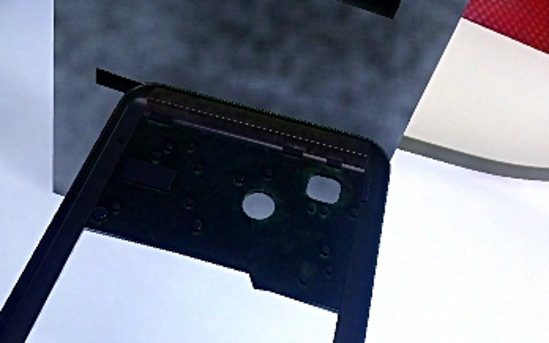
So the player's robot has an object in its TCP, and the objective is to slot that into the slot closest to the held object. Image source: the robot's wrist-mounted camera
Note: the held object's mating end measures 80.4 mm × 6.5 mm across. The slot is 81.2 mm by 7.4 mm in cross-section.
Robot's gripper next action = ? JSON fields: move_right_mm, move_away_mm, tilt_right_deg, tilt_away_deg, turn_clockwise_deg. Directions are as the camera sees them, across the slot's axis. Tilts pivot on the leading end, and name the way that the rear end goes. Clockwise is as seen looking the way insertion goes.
{"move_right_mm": -13.0, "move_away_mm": 16.7, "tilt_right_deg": -1, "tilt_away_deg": 0, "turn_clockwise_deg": 5}
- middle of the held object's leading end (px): [260, 115]
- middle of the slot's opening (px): [215, 115]
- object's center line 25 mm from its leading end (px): [236, 184]
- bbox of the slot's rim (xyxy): [95, 67, 339, 163]
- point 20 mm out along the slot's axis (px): [193, 166]
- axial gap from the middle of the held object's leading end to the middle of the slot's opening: 6.8 mm
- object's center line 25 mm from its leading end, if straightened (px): [235, 184]
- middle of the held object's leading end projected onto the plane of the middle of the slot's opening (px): [267, 98]
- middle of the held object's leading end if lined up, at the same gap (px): [208, 132]
